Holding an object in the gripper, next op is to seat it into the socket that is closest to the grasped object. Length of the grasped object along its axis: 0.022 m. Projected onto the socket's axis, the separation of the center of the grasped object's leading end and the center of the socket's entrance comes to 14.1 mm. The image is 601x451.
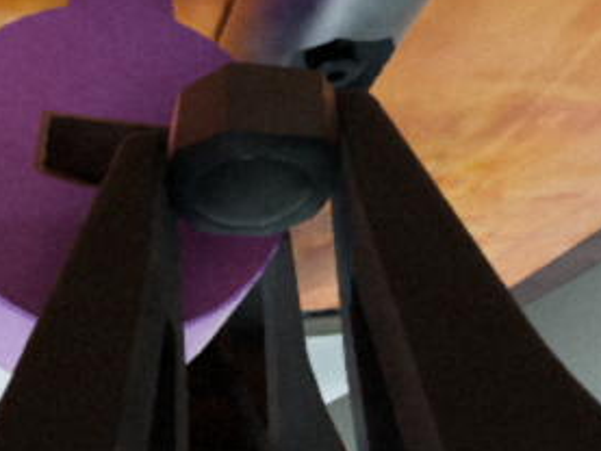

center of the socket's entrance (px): [111, 153]
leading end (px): [232, 205]
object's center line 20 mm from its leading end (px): [271, 114]
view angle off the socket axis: 29°
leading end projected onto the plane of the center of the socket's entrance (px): [201, 258]
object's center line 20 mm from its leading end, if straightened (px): [292, 99]
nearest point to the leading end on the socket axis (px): [129, 89]
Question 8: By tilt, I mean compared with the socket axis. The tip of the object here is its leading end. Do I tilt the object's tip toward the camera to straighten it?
Yes.
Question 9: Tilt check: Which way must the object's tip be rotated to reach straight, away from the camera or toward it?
The tip must be rotated 6° toward the camera.
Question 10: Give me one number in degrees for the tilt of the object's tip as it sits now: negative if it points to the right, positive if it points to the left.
-3°
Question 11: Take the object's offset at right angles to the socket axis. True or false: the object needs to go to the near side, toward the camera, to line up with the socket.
False
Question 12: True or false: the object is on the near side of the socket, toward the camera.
True
